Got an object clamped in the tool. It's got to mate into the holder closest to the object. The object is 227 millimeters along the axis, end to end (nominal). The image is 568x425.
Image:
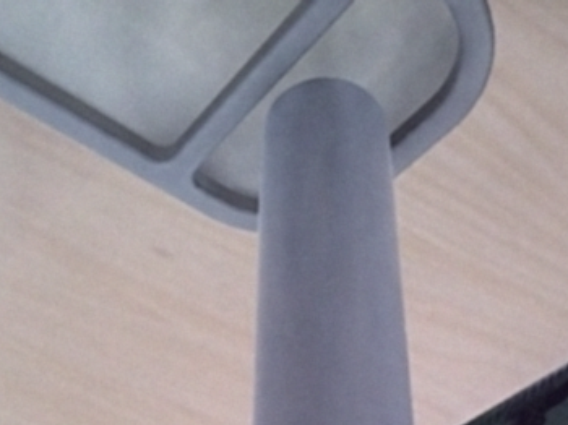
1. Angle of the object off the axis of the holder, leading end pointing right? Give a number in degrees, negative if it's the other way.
-1.2

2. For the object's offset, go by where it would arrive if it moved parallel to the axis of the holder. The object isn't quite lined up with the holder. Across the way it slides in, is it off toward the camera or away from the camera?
toward

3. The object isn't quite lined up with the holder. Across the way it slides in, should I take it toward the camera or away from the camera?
away

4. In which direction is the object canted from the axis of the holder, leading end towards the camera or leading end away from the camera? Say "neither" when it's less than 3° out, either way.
neither

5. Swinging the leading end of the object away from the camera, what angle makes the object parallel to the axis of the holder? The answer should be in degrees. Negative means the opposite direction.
-0.9
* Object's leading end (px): [325, 126]
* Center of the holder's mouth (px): [333, 121]
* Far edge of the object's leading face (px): [325, 174]
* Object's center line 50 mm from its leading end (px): [329, 318]
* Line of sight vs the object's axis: 37.8°
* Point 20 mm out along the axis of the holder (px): [333, 189]
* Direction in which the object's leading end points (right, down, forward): [0.00, -0.80, 0.59]
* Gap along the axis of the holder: 3.9 mm
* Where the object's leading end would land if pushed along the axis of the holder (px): [325, 113]
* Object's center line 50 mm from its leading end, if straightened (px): [323, 321]
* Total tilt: 1.5°
